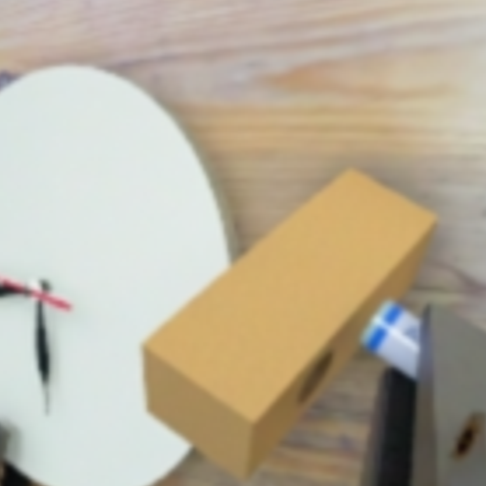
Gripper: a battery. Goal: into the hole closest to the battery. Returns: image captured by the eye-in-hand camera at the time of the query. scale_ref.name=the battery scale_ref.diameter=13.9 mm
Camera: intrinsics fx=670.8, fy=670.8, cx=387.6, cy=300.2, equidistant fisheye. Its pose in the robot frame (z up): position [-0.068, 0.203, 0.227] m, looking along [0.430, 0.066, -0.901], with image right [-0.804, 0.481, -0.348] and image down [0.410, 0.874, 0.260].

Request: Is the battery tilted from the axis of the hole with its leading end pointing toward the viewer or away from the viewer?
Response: toward

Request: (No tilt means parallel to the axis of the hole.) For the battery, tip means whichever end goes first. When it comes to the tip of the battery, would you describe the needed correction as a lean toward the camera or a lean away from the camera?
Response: Away

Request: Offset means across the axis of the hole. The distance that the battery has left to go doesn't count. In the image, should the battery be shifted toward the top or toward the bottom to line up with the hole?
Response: Toward the bottom

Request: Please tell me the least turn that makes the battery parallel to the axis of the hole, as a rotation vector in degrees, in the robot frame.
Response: [4, 2, 5]

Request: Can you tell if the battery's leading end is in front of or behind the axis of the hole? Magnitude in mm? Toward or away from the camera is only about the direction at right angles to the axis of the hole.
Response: Unclear from this view: somewhere between 16 mm in front and 3 mm behind. I'd look again from closer, or from another side.

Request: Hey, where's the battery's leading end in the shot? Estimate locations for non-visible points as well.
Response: (373, 320)

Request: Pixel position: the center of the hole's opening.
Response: (315, 377)

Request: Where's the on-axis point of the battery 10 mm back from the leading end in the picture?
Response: (404, 341)

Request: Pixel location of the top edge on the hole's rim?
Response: (331, 352)

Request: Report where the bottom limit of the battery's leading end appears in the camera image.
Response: (358, 342)

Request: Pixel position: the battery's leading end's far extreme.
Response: (374, 322)

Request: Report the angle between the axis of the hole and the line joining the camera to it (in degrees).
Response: 78 deg

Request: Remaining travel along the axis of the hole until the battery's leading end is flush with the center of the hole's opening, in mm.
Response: 7 mm

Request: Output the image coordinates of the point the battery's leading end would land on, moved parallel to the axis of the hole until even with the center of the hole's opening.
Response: (352, 307)

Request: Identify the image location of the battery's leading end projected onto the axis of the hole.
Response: (335, 390)

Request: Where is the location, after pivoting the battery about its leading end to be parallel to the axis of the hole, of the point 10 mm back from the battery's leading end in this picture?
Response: (404, 339)

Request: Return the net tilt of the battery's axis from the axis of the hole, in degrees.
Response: 7 deg
